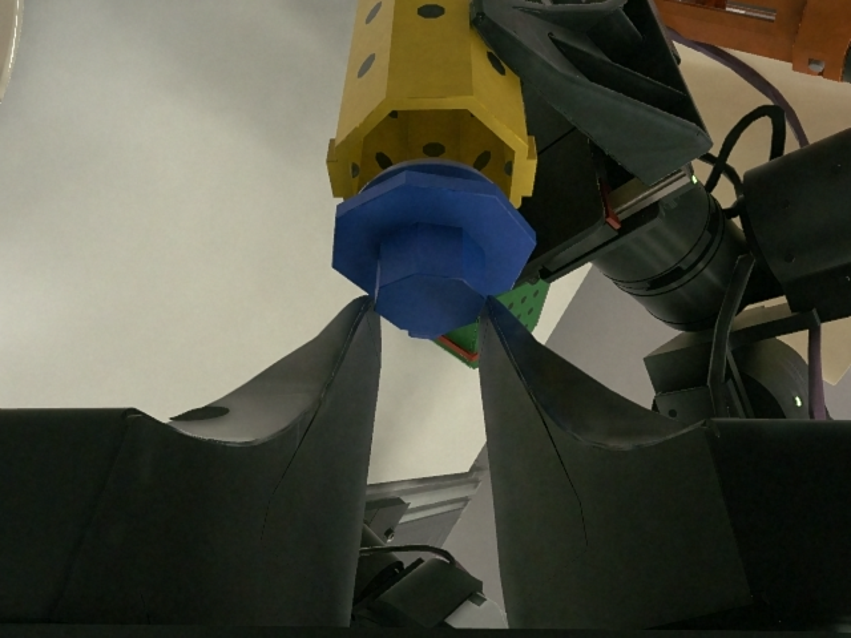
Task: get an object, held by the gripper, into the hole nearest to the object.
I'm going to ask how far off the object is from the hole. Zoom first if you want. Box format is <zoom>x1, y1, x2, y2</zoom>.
<zoom>300, 60, 590, 350</zoom>
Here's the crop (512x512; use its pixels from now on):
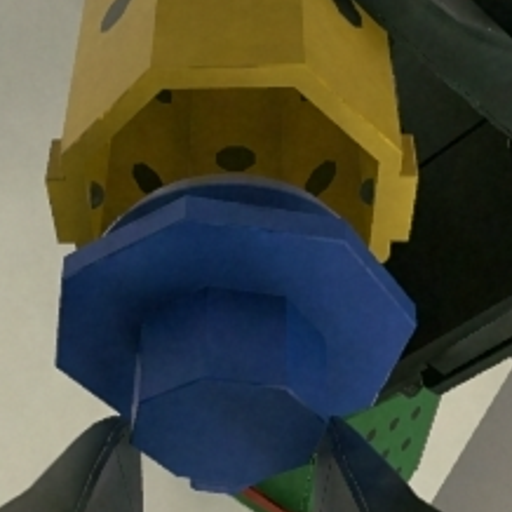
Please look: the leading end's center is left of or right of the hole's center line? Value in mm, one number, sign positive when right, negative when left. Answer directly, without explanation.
0
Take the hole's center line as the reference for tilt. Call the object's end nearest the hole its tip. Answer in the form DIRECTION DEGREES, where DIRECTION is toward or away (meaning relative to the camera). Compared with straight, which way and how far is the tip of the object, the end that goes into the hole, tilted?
toward 4.6
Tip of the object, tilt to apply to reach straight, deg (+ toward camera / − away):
-4.6°
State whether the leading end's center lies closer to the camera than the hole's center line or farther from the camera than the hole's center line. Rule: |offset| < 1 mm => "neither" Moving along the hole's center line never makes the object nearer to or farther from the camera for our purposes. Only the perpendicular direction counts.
Farther
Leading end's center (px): (231, 263)
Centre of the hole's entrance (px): (230, 212)
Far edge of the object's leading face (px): (230, 341)
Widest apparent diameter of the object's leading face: 254 px
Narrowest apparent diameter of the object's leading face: 172 px
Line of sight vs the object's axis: 48.3°
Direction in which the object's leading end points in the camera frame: [0.02, -0.86, 0.52]
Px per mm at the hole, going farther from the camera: 5.5
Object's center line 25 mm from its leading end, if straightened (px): (229, 400)
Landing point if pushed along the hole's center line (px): (231, 239)
